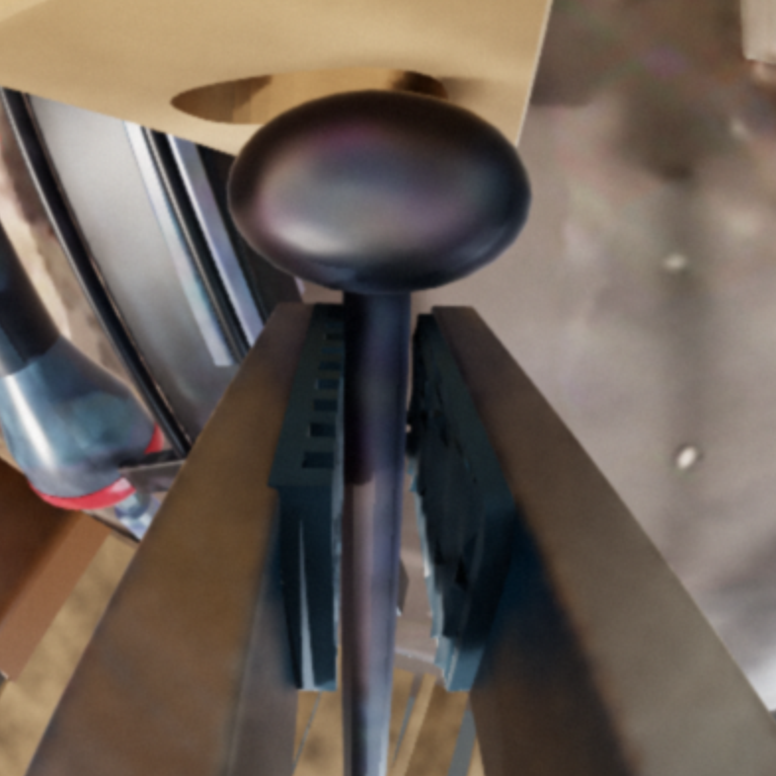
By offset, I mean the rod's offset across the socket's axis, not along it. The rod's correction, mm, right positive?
-10.1 mm
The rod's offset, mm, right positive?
10.1 mm
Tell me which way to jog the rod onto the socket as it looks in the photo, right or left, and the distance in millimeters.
Left, 10.1 millimeters
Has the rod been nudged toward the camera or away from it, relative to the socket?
Toward it
